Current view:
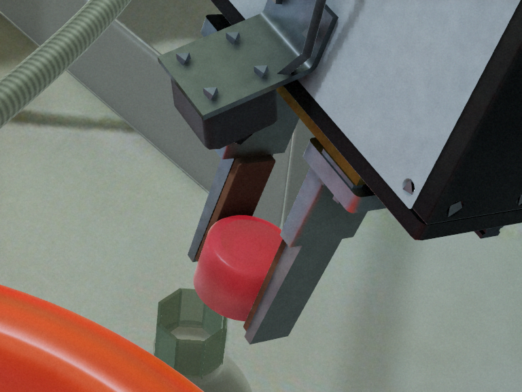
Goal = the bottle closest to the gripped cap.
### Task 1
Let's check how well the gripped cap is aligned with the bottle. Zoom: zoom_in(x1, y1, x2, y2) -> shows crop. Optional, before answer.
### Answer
zoom_in(100, 102, 390, 392)
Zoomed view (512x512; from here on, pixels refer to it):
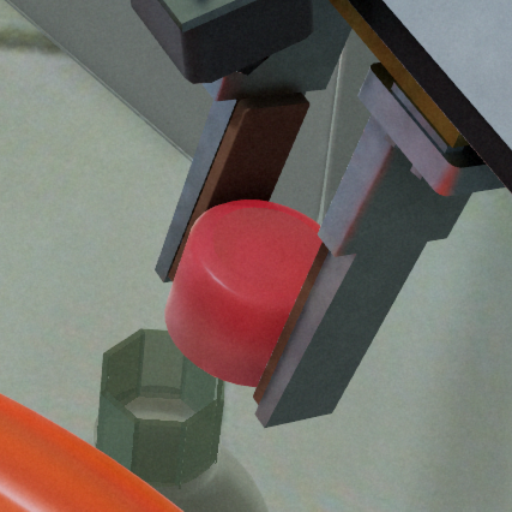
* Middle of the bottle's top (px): (163, 377)
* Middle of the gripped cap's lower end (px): (240, 335)
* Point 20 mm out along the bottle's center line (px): (169, 309)
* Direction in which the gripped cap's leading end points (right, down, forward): [-0.27, 0.75, 0.61]
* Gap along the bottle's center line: 9 mm
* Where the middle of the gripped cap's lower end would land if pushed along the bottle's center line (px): (236, 366)
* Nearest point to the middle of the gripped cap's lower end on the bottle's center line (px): (166, 346)
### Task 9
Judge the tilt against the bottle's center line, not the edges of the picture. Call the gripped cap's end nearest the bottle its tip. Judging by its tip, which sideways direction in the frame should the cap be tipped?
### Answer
Right
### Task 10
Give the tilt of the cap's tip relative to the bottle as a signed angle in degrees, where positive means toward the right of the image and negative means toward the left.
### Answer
-10°
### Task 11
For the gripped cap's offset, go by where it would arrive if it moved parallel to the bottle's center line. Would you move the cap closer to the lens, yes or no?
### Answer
Yes
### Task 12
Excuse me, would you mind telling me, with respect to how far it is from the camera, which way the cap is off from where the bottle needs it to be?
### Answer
Too far from the camera
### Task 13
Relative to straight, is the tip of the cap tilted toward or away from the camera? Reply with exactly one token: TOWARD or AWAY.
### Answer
TOWARD
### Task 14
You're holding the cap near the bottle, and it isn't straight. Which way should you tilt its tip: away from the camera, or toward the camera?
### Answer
away
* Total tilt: 11 degrees
